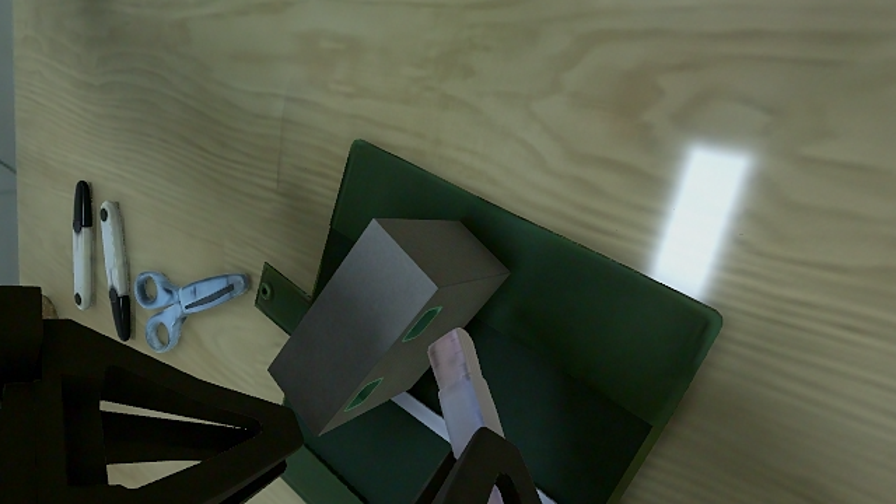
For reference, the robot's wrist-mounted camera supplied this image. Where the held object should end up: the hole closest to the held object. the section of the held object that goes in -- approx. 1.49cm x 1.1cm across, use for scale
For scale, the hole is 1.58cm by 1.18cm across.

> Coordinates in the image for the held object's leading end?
x=447, y=338
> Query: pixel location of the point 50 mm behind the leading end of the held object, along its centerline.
x=488, y=477
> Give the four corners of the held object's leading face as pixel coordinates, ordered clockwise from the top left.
x=425, y=344, x=455, y=324, x=469, y=331, x=440, y=351
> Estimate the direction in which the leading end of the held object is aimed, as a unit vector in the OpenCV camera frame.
[-0.24, -0.71, 0.66]
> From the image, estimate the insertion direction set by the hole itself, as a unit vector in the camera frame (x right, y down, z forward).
[-0.66, -0.68, 0.32]
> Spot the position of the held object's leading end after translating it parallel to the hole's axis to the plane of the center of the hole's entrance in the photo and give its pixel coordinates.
x=429, y=318
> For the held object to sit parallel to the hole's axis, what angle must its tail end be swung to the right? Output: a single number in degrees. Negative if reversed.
22
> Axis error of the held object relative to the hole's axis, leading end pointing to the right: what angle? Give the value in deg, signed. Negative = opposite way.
22
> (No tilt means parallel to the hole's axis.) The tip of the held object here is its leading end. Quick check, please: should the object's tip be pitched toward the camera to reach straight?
Yes
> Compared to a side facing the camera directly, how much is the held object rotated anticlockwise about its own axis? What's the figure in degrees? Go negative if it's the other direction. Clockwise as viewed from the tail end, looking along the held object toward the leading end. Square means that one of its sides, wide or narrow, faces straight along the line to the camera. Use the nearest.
30
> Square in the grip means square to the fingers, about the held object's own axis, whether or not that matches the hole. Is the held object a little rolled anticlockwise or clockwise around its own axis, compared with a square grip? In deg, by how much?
clockwise, 14°
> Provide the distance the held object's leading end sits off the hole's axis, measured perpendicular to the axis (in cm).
0.35 cm
